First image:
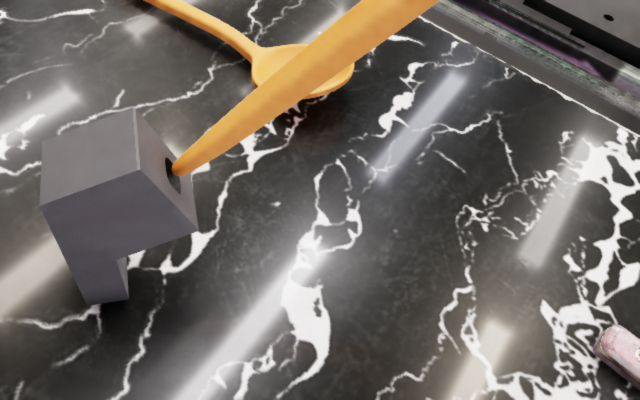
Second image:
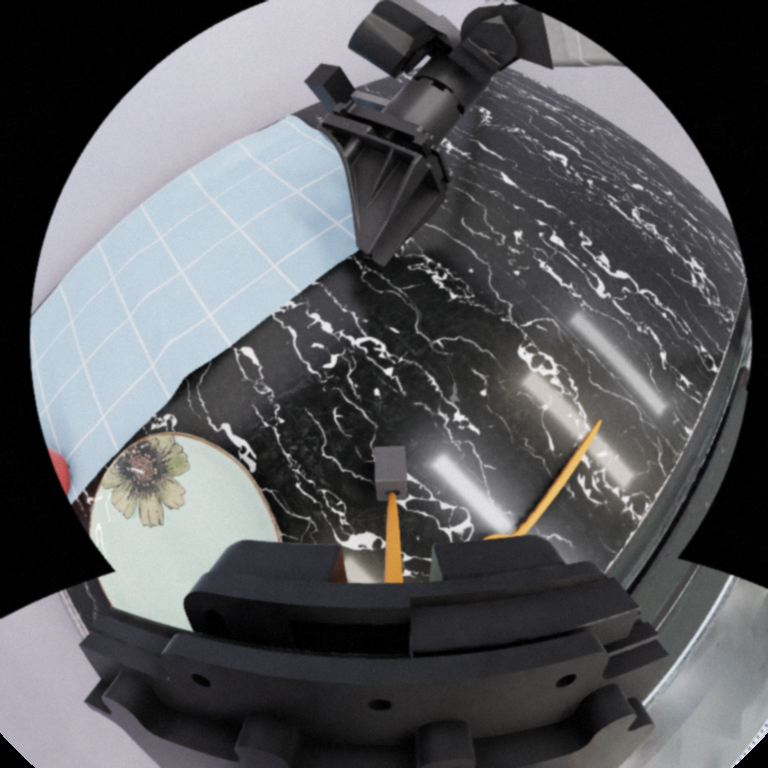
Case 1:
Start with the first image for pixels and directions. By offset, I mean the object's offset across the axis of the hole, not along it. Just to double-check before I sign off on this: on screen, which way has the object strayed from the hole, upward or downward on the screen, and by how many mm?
Upward, 0.8 mm

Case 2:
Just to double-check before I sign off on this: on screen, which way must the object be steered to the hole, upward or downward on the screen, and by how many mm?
Downward, 0.8 mm

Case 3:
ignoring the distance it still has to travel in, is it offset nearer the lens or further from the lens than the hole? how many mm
nearer the lens, 1.3 mm

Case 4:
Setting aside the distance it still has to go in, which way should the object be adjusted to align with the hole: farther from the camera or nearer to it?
Farther

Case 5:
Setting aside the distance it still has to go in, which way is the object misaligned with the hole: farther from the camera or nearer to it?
Nearer

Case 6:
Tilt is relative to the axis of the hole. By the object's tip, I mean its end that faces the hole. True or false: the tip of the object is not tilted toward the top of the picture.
True

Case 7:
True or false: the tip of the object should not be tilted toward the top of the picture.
False

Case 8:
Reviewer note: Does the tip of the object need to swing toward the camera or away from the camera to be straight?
The tip needs to swing 19° toward the camera.
